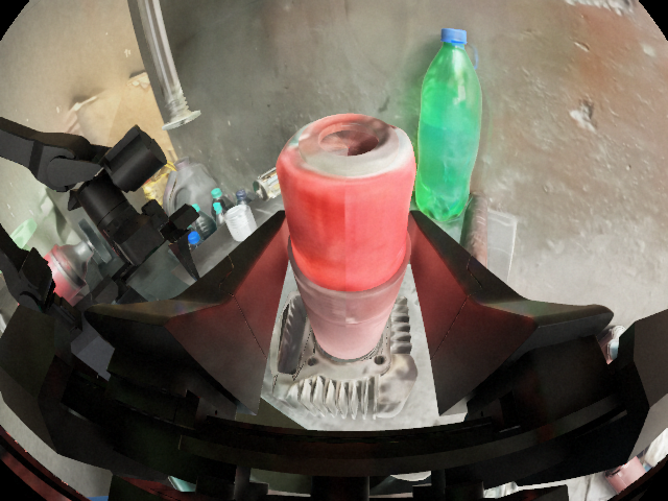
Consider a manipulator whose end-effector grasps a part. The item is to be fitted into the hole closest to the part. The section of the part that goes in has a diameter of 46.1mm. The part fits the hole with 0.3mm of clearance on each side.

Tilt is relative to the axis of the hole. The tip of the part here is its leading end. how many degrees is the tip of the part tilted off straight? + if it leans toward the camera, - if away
-11°
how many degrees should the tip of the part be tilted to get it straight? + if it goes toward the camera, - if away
+11°
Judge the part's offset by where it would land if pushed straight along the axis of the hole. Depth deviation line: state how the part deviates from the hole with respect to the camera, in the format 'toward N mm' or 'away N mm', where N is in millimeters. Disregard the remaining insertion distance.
toward 9 mm
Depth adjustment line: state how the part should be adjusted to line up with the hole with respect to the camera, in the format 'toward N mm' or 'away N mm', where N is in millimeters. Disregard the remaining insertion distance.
away 9 mm
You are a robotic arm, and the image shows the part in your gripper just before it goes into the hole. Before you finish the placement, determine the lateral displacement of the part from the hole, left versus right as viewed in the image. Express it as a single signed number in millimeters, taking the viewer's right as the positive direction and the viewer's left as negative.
+2 mm
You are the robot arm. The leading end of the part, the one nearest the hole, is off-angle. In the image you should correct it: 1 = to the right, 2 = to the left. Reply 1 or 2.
1
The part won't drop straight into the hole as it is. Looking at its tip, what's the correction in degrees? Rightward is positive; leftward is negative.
+3°
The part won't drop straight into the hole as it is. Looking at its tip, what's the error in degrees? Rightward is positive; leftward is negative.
-3°
